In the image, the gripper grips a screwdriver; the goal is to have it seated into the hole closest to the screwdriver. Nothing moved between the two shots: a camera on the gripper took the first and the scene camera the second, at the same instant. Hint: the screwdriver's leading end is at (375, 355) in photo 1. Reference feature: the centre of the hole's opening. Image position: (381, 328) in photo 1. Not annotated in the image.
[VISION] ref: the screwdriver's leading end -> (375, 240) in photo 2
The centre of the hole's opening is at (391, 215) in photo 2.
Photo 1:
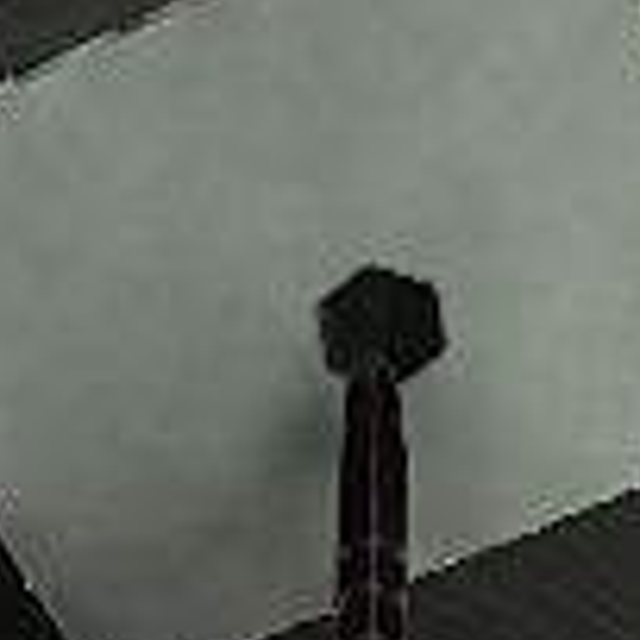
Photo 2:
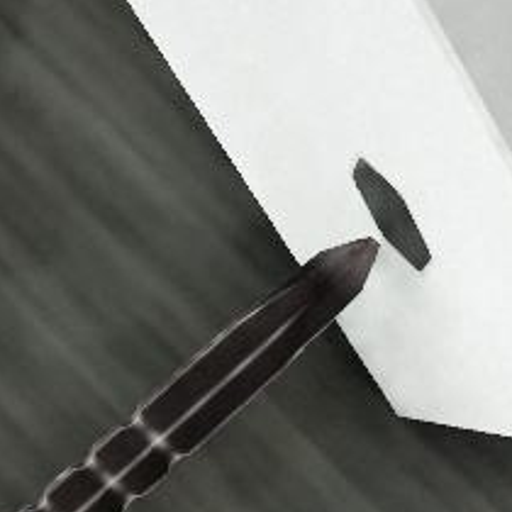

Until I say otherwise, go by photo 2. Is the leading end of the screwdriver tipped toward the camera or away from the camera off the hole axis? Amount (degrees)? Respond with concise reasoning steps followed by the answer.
If it were straight, the screwdriver would be seen about 74° from end-on
It's seen about 82° from end-on
Its back end leans 82 - 74 = 8° away from the camera, so its leading end points toward the camera
So: Toward, 8 deg

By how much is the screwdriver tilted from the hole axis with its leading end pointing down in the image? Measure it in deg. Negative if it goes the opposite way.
-10

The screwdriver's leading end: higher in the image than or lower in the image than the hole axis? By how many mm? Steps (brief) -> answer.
Leading end at (375, 240), hole at (391, 215)
Gap along the axis ≈ 2.1 mm
Pushed straight in, it lands at (394, 228)
Its miss has a component of 12.9 px down in the image
Scale that way ≈ 11.85 px/mm
Offset = 12.9 / 11.85 = 1.1 mm
So: Lower, 1.1 mm

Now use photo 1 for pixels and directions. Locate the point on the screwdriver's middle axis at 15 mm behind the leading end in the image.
(373, 473)

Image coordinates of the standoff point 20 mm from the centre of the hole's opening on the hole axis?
(384, 438)

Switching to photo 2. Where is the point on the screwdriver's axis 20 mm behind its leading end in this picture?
(206, 392)

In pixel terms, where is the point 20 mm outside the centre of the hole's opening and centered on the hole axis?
(194, 333)

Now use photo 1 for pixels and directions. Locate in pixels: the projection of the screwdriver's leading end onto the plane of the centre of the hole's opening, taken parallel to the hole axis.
(375, 345)
